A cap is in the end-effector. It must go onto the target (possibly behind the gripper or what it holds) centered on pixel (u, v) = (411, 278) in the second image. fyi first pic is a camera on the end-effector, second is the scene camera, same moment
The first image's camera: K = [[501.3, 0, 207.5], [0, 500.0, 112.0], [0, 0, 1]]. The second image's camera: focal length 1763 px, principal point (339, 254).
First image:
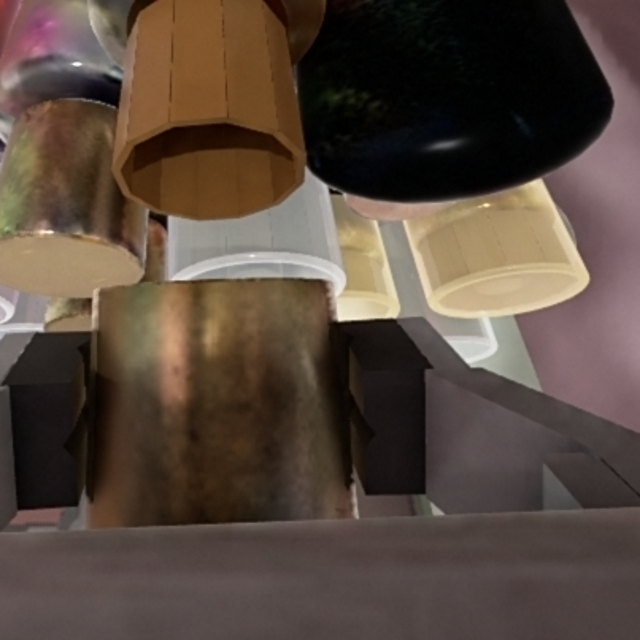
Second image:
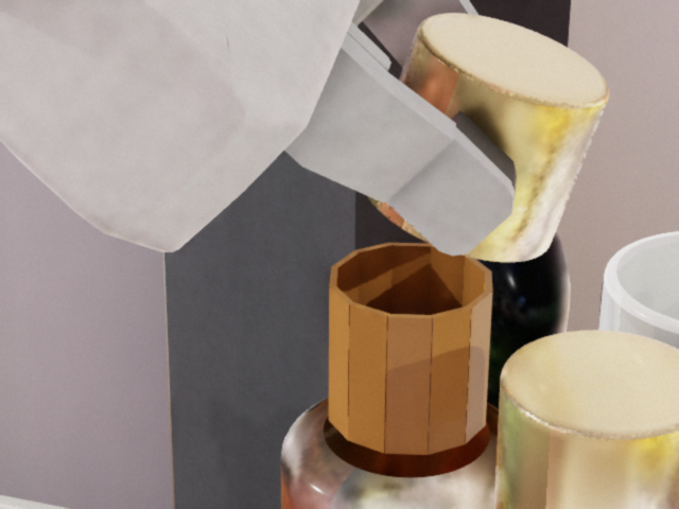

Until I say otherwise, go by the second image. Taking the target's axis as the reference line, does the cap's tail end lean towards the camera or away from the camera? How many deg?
1 degree towards
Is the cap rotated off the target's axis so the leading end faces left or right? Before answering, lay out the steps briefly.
Leading end at (456, 209)
30 mm back along its center line: (507, 77)
If it were straight, that would be at (462, 68)
The difference has a component of 44.9 px right
At about 5.18 px/mm, that's 44.9 / 5.18 = 8.7 mm
Its tail end leans asin(8.7 / 30) = 17° that way, so its leading end points left
So: left
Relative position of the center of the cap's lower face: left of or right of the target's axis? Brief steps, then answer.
Leading end at (456, 209), target at (411, 278)
Gap along the axis ≈ 16.2 mm
Pushed straight on, it lands at (454, 281)
Its miss has a component of 43.0 px right
Scale that way ≈ 4.87 px/mm
Offset = 43.0 / 4.87 = 8.8 mm
So: right
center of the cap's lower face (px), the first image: (213, 286)
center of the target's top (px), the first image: (210, 177)
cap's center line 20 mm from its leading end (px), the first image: (218, 422)
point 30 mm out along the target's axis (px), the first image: (216, 362)
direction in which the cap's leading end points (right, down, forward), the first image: [-0.03, -0.93, 0.38]
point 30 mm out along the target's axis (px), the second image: (414, 143)
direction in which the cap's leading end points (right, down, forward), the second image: [-0.29, 0.84, 0.45]
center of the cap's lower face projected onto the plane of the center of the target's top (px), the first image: (211, 201)
